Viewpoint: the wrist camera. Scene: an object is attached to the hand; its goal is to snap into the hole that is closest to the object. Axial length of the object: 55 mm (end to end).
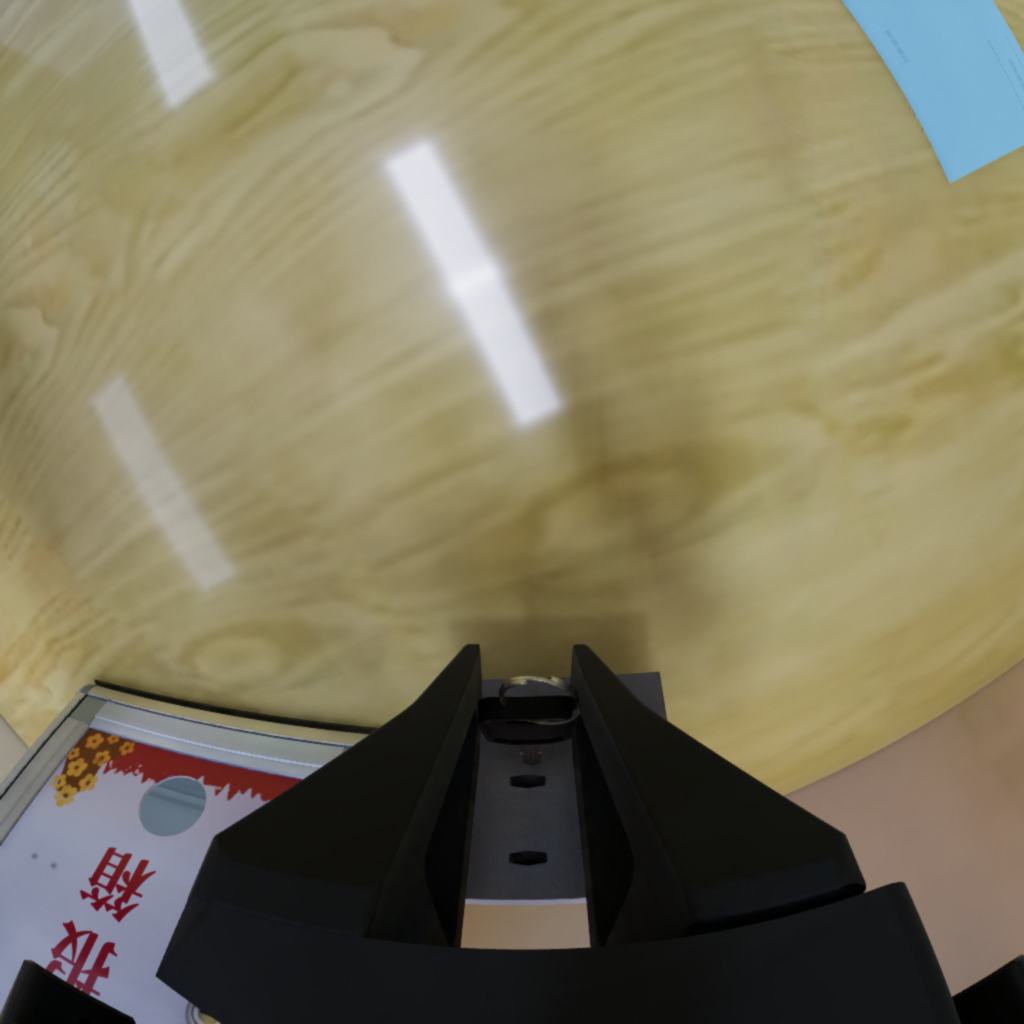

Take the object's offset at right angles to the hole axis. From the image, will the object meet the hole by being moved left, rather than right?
Yes
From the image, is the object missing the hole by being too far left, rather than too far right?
No
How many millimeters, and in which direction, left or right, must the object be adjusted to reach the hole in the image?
2 mm, left
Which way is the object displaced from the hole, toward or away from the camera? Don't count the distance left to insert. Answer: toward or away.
away
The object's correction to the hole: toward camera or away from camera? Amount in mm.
Toward camera, 5 mm.
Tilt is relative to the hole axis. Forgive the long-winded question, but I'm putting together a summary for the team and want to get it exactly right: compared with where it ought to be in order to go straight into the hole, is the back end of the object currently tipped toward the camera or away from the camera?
Toward
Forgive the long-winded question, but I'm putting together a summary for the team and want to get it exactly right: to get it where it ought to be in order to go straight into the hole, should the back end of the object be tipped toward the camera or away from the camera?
Away
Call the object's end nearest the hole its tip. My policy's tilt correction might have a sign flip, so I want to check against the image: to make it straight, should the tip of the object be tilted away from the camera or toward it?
The tip should be tilted toward the camera.
